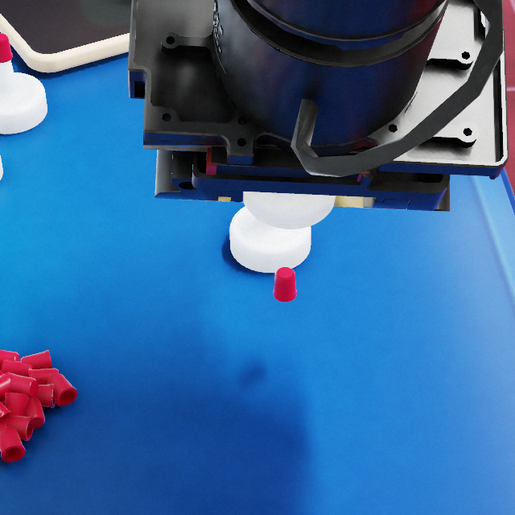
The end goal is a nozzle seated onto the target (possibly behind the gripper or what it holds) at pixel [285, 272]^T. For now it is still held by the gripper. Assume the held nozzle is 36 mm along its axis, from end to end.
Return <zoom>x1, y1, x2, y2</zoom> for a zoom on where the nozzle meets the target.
<zoom>190, 130, 380, 320</zoom>
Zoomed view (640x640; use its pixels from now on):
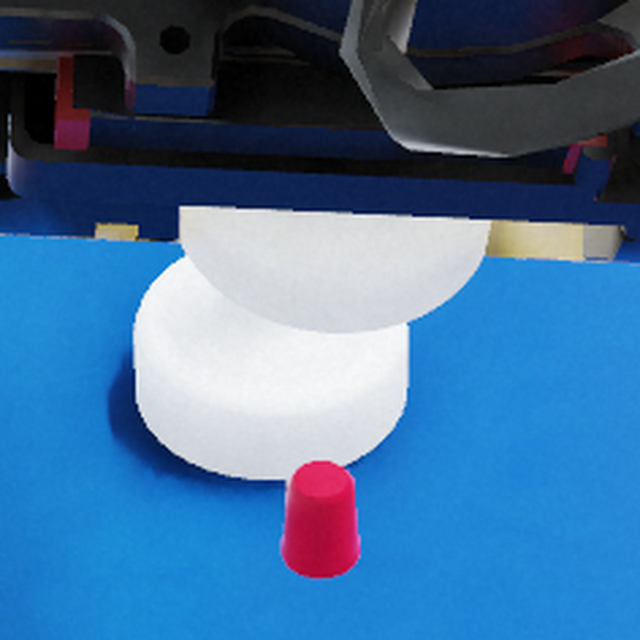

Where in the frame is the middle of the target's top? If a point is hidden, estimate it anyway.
(320, 478)

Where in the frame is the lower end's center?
(331, 204)

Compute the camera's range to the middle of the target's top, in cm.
51.8 cm

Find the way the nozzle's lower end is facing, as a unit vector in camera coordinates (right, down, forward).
[-0.07, 0.57, 0.82]

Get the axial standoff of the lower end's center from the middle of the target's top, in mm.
39 mm

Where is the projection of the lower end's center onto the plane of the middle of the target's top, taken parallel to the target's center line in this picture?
(330, 491)

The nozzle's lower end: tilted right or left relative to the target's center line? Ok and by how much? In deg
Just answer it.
left, 5°

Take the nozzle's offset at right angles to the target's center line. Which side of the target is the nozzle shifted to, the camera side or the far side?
The camera side, 2 mm.

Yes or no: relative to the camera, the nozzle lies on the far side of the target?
No

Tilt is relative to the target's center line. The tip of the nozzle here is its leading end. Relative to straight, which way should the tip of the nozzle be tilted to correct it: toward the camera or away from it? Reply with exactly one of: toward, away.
toward

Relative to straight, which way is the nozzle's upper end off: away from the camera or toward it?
Its upper end is off toward the camera.

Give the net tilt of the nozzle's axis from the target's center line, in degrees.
14°
